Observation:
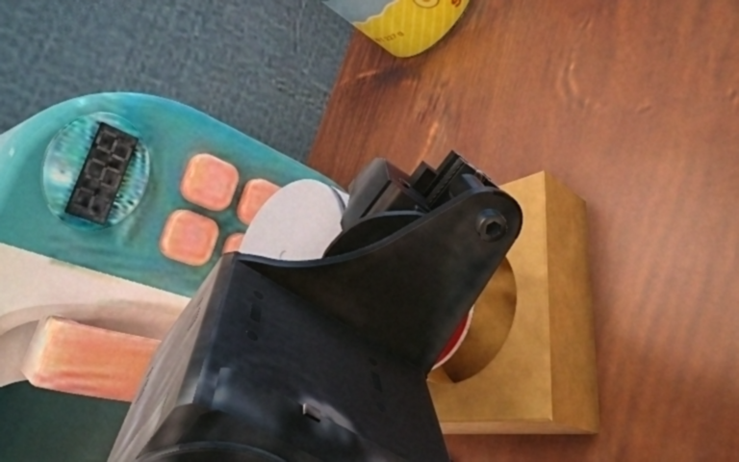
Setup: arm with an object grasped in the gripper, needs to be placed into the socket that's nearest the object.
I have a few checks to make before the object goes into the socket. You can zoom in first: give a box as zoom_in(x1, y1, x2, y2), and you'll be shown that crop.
zoom_in(190, 102, 550, 462)
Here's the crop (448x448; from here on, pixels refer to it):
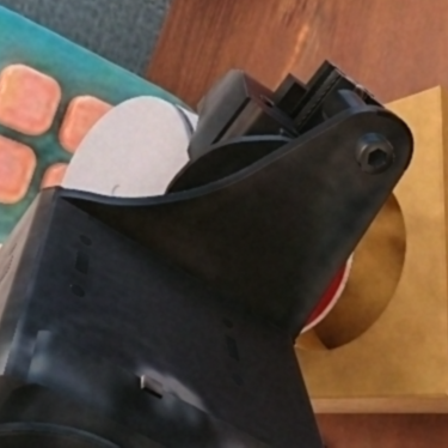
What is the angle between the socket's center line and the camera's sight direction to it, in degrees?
43
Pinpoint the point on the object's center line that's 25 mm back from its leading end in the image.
[224, 232]
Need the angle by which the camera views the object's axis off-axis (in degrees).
41
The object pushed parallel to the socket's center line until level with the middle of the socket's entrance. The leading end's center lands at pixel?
[297, 260]
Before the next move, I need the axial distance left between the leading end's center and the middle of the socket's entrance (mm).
4
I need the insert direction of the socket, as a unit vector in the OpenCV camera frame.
[0.72, 0.34, 0.61]
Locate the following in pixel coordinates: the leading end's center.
[286, 256]
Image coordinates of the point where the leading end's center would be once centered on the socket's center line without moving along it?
[314, 250]
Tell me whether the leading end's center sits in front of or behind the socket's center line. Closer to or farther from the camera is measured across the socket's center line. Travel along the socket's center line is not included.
Behind
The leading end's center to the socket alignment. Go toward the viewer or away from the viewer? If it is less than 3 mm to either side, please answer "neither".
Toward
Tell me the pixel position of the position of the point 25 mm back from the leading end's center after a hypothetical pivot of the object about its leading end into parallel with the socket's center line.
[219, 230]
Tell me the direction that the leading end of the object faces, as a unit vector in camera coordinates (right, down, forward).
[0.67, 0.32, 0.67]
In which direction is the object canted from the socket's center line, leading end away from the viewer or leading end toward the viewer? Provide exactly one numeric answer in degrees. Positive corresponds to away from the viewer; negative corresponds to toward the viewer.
5
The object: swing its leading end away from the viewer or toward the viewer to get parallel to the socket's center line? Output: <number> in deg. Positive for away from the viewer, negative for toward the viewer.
-5
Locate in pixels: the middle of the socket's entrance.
[325, 254]
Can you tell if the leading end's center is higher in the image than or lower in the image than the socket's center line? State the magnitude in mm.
4 mm lower
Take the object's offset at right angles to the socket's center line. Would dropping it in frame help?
No
